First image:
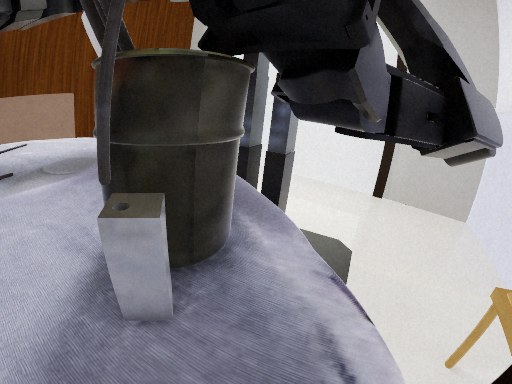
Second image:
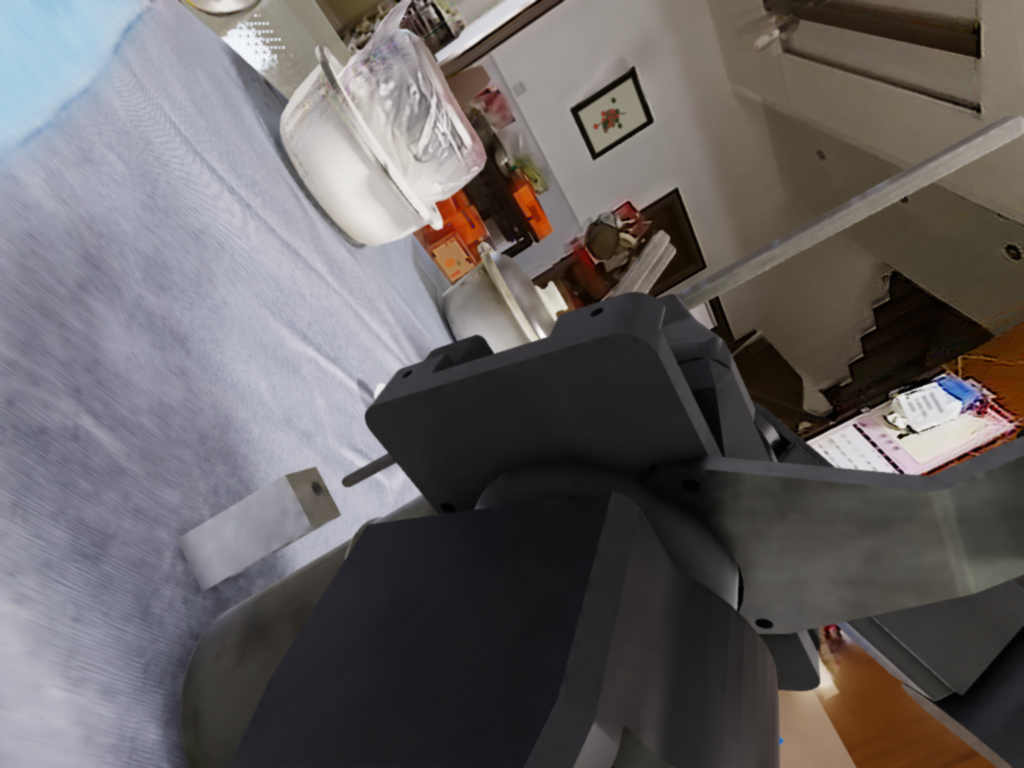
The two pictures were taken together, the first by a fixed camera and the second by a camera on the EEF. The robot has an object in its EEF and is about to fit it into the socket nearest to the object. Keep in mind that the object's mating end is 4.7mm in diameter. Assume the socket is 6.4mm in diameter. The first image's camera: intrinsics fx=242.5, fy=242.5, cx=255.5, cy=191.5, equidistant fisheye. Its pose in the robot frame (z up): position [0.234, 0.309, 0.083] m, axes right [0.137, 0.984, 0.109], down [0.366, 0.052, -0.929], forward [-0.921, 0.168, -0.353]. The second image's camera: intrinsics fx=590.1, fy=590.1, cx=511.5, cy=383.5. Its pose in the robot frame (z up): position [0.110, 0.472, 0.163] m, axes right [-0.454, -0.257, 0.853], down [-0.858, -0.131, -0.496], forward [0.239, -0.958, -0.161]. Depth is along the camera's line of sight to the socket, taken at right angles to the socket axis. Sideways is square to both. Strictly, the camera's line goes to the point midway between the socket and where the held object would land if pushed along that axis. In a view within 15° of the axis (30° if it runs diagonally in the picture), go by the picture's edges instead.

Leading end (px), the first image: [105, 183]
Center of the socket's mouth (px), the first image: [121, 206]
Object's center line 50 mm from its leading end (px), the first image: [111, 35]
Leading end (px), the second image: [344, 483]
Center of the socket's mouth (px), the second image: [317, 488]
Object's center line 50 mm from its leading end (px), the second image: [456, 423]
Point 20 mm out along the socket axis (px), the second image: [361, 463]
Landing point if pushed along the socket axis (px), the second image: [328, 492]
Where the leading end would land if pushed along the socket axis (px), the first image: [107, 203]

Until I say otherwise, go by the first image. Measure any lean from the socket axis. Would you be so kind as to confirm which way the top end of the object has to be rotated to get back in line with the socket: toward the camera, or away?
Toward

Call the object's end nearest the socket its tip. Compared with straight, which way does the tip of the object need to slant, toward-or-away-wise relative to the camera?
Away from the camera

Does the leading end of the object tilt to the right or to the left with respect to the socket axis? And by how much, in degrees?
Left, 1 deg

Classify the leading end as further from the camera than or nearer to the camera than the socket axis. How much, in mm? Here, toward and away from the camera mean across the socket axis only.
Further, 4.4 mm

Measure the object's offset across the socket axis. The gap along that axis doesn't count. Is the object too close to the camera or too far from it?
Too far

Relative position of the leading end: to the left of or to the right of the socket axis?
Left

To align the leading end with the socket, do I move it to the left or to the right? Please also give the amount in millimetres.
Right, 4.9 mm

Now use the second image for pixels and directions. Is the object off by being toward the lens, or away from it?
Away from the lens, 5.7 mm.

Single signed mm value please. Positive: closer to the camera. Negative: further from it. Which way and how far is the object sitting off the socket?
-5.7
